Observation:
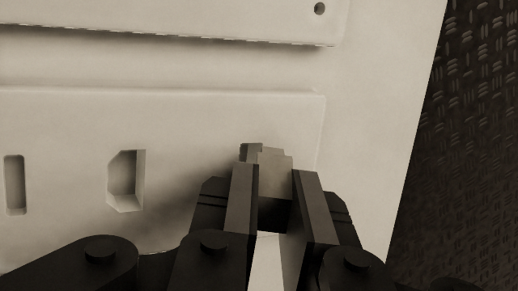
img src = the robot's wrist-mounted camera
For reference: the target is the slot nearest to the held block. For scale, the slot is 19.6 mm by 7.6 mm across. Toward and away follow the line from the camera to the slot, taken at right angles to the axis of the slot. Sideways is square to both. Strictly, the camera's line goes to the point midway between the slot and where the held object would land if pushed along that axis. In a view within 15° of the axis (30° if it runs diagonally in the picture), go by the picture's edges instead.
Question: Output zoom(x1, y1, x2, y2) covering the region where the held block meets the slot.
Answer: zoom(190, 100, 350, 260)
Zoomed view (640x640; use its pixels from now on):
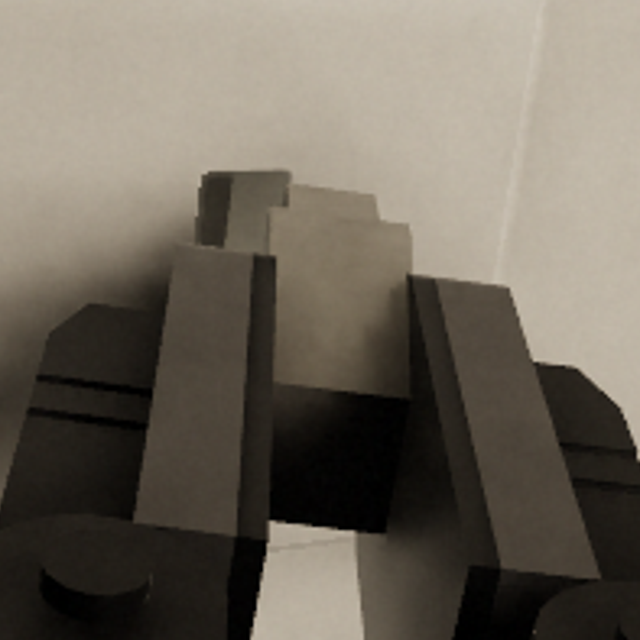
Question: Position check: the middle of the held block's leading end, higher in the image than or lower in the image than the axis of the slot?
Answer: higher
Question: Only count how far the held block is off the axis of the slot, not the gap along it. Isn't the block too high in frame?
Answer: Yes
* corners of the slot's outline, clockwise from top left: (202, 173), (292, 170), (262, 397), (176, 406)
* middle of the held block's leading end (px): (312, 301)
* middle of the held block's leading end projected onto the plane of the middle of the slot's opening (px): (278, 272)
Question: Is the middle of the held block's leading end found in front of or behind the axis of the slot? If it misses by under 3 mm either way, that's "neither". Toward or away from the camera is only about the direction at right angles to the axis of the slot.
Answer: neither
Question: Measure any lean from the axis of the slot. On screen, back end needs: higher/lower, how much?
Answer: Higher, 16°
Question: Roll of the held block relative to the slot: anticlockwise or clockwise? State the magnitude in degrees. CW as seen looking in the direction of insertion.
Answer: clockwise, 1°
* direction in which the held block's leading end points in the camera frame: [-0.02, -0.33, 0.94]
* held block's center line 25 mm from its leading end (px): (325, 455)
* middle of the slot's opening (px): (233, 289)
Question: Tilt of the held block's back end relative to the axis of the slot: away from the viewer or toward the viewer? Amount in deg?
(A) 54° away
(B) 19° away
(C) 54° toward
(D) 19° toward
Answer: D
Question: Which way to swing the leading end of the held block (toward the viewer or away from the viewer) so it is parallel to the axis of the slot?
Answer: toward
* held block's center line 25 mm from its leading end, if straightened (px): (483, 452)
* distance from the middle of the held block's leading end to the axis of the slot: 4.0 mm
